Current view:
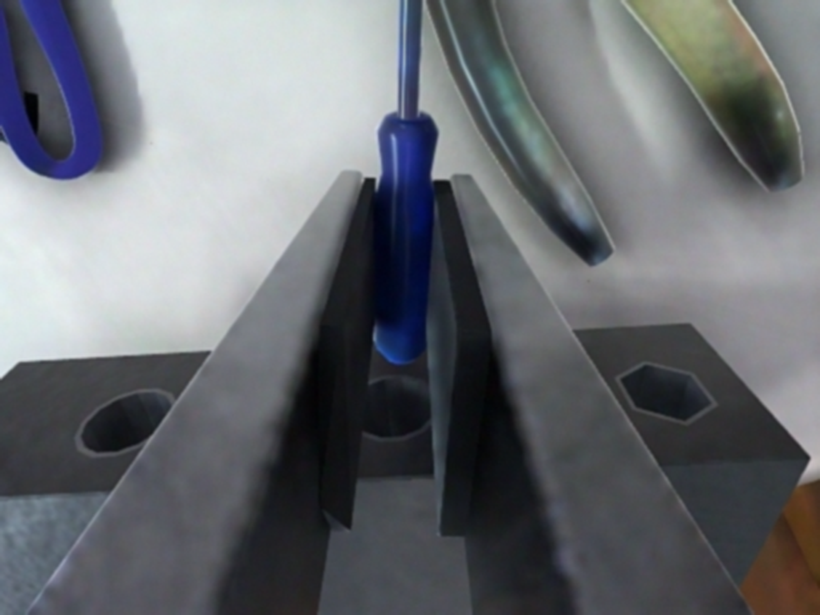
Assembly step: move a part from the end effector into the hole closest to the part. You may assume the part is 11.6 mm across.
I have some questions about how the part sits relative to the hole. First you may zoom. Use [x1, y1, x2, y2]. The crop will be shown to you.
[260, 160, 610, 510]
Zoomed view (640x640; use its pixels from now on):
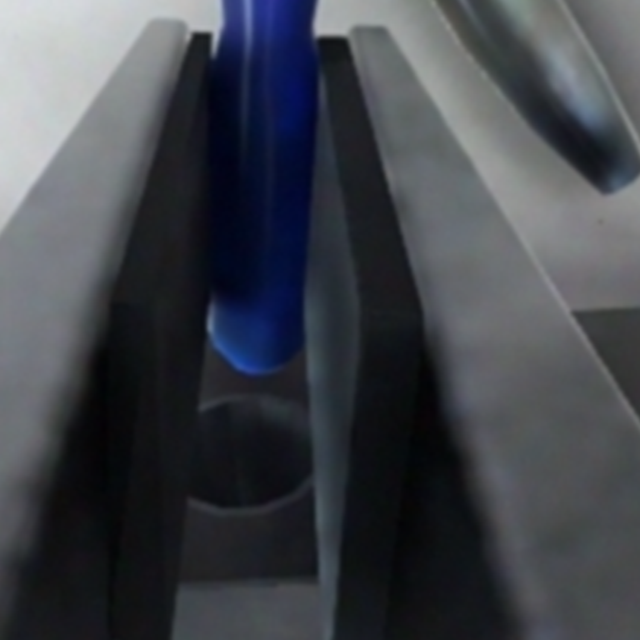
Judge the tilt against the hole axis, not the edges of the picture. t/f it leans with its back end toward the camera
true
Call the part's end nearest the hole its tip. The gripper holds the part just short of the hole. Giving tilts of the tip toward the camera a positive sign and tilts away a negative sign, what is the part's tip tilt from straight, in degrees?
-9°
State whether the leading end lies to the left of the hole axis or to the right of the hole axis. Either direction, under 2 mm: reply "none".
right
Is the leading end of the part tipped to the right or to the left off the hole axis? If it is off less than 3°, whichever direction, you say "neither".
left
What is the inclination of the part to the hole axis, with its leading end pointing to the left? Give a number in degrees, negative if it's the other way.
+5
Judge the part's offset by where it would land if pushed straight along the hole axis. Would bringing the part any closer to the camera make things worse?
No
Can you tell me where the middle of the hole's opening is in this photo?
[243, 450]
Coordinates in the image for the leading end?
[258, 349]
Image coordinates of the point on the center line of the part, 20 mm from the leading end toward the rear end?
[263, 214]
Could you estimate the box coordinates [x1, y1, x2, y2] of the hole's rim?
[166, 399, 320, 507]
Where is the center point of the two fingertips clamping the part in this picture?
[264, 165]
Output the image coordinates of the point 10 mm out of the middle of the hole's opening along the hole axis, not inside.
[235, 378]
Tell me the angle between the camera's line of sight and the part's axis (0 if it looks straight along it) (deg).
44°
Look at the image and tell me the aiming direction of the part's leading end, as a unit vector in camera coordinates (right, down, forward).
[-0.03, 0.76, 0.65]
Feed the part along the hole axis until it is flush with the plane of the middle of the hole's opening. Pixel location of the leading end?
[261, 376]
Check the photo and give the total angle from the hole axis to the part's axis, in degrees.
10°
